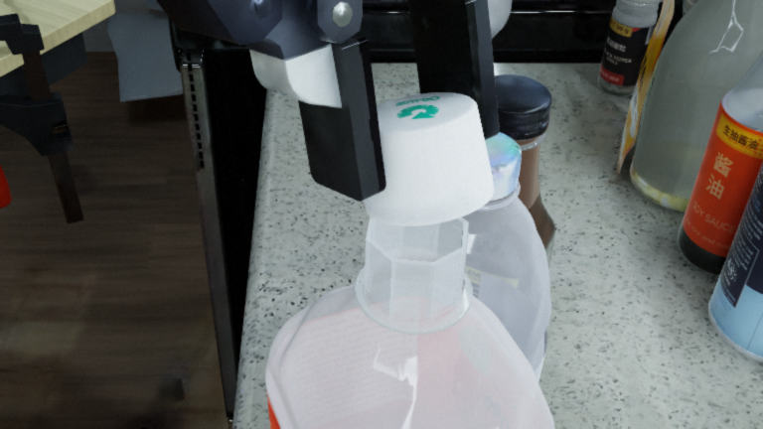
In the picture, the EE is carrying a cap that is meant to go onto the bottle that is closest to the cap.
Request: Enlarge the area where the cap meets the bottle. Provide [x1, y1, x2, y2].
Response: [230, 40, 510, 320]
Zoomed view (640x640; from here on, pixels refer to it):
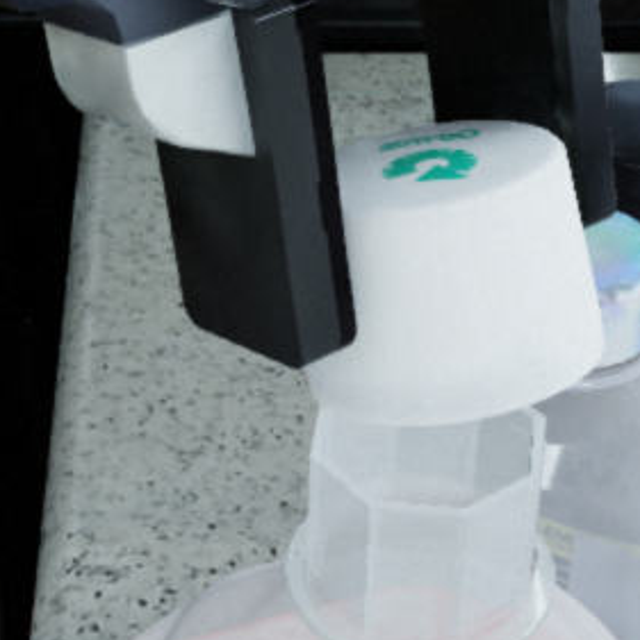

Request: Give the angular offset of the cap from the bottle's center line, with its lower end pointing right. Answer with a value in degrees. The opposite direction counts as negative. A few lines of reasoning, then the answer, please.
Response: Lower end at [456, 363]
20 mm back along its center line: [425, 193]
If it were straight, that would be at [468, 212]
The difference has a component of 44.2 px left
At about 9.53 px/mm, that's 44.2 / 9.53 = 4.6 mm
Its upper end leans asin(4.6 / 20) = 13° that way, so its lower end points right
Answer: +13

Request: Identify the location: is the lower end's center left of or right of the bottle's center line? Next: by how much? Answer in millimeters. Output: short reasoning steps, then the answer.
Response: Lower end at [456, 363], bottle at [429, 436]
Gap along the axis ≈ 10.4 mm
Pushed straight on, it lands at [450, 435]
Its miss has a component of 20.0 px right
Scale that way ≈ 8.81 px/mm
Offset = 20.0 / 8.81 = 2.3 mm
Answer: 2.3 mm right

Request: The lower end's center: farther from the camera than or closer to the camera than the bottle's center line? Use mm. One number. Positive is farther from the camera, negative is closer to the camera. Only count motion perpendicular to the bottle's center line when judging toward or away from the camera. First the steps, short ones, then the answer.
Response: Lower end at [456, 363], bottle at [429, 436]
Gap along the axis ≈ 10.4 mm
Pushed straight on, it lands at [450, 435]
Its miss has a component of 2.9 px farther from the camera
Scale that way ≈ 5.67 px/mm
Offset = 2.9 / 5.67 = 0.5 mm
Answer: +0.5

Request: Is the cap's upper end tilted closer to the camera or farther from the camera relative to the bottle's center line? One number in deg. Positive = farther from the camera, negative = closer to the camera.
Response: +14

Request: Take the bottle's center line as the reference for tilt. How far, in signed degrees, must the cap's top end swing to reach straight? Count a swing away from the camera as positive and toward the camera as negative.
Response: -14°

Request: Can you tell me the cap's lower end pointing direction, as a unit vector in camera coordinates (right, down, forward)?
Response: [0.18, 0.90, 0.40]

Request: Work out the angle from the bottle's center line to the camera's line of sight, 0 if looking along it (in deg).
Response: 50

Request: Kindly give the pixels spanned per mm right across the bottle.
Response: 8.8

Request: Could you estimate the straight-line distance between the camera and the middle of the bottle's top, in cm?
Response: 22.1 cm
